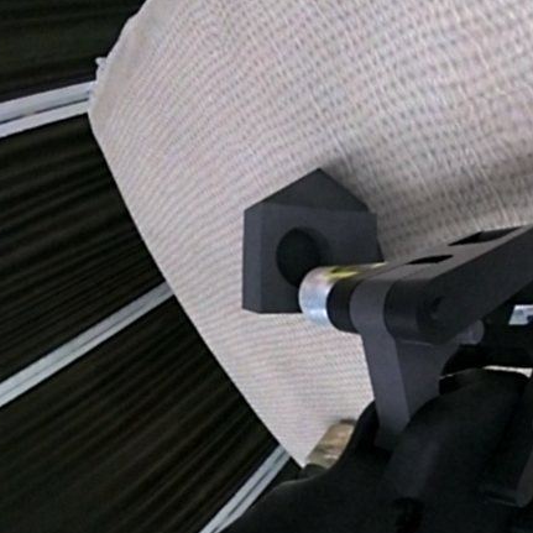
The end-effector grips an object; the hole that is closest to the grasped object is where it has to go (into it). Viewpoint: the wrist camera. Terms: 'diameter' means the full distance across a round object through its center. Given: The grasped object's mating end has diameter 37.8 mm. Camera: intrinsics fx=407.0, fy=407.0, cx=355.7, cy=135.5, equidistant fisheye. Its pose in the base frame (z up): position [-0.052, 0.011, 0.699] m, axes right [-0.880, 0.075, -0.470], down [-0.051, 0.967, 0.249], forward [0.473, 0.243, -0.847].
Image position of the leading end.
(322, 296)
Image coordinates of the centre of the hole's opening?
(305, 257)
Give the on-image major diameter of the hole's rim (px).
63 px
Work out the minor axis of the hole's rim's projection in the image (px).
57 px
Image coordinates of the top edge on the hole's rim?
(305, 226)
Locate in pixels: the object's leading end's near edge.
(297, 296)
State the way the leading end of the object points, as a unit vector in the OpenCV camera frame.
[-0.67, 0.27, 0.69]
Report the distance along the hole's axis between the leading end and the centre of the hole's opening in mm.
4.7 mm
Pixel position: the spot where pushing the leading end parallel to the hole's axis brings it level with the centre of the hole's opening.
(318, 295)
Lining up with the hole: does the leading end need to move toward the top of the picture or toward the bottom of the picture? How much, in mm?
up, 25.2 mm
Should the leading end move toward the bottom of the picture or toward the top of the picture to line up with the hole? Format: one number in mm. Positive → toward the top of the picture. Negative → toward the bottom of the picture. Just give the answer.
25.2
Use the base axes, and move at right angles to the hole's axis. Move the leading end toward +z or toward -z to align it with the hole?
-z
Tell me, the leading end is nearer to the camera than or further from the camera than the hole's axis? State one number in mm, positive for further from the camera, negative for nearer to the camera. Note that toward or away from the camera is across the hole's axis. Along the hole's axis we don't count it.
9.5
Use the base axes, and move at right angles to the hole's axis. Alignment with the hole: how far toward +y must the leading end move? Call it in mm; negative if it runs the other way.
-24.2
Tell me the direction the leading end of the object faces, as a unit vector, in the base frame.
[0.90, 0.38, -0.20]
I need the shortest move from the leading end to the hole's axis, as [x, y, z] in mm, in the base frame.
[10.6, -24.2, -5.4]
